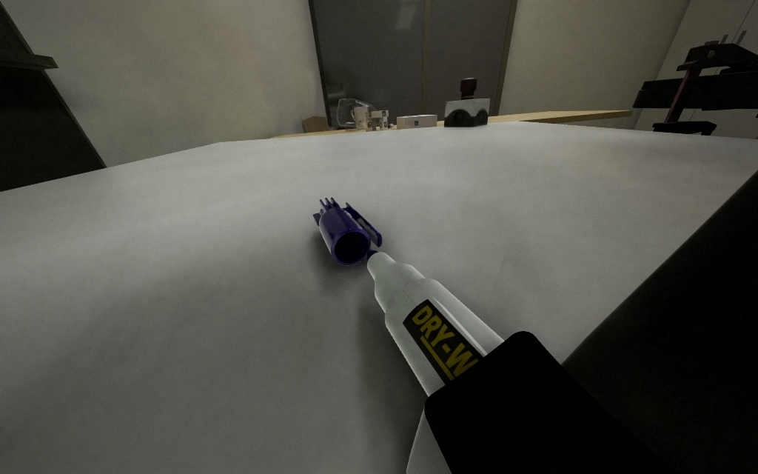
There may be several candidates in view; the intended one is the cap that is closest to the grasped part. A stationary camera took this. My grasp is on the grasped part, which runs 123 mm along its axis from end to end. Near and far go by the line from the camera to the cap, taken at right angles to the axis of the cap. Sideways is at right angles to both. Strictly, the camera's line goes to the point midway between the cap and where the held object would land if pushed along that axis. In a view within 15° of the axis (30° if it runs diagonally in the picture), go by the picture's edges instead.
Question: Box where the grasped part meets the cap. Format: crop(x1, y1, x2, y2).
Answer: crop(310, 180, 450, 320)
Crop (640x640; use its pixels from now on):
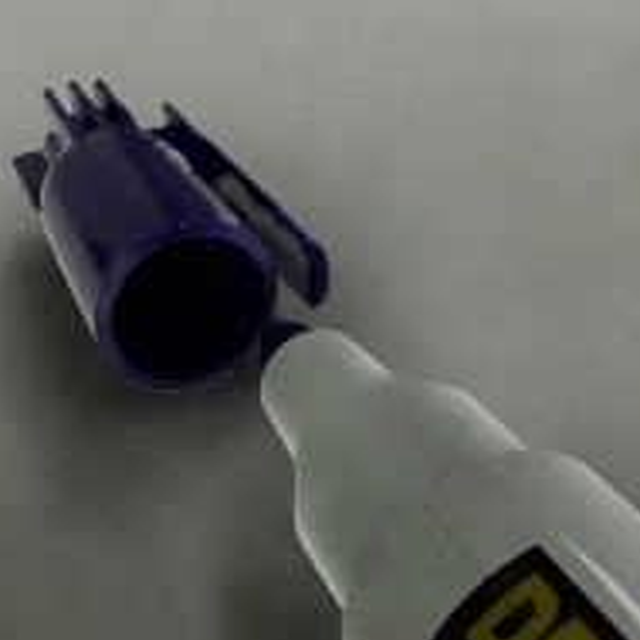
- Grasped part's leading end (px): [270, 329]
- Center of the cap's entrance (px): [190, 310]
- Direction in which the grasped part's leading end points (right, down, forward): [-0.39, -0.38, 0.84]
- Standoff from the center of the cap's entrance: 11.2 mm
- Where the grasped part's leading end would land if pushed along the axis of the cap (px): [217, 261]
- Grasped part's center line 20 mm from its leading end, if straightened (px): [406, 503]
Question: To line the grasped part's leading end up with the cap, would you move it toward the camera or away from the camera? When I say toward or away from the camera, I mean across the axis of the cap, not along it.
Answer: Away
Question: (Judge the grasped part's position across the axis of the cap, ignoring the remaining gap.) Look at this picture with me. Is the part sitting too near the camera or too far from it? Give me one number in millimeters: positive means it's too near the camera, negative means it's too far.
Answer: +2.3 mm
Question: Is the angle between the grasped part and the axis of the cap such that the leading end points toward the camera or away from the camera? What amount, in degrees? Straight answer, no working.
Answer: 4° away
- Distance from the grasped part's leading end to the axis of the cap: 4.6 mm
